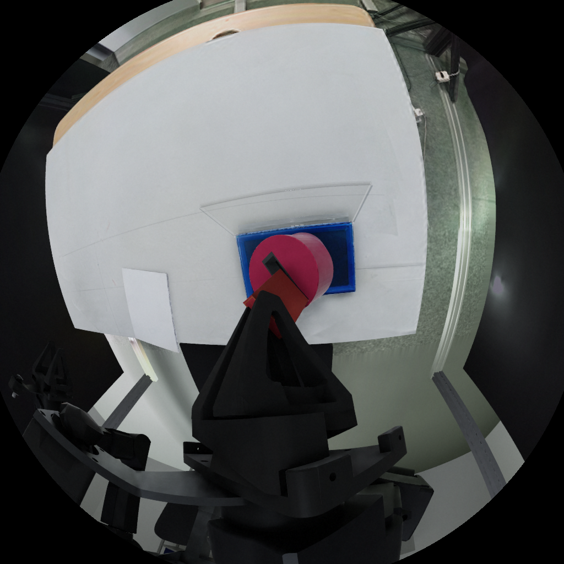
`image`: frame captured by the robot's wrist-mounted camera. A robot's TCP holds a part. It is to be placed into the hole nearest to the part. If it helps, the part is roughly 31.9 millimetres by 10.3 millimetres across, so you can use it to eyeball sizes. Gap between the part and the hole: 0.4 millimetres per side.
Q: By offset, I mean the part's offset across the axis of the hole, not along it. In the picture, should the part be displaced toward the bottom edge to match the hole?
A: No
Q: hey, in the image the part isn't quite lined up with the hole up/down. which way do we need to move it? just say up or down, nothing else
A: up
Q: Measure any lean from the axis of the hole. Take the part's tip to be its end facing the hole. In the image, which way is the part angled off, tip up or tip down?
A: Tip up
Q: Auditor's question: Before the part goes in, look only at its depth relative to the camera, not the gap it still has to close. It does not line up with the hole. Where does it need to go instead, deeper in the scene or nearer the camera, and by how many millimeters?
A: Deeper in the scene, 9.2 mm
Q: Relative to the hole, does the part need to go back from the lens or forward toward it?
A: Back from the lens, 9.2 mm.
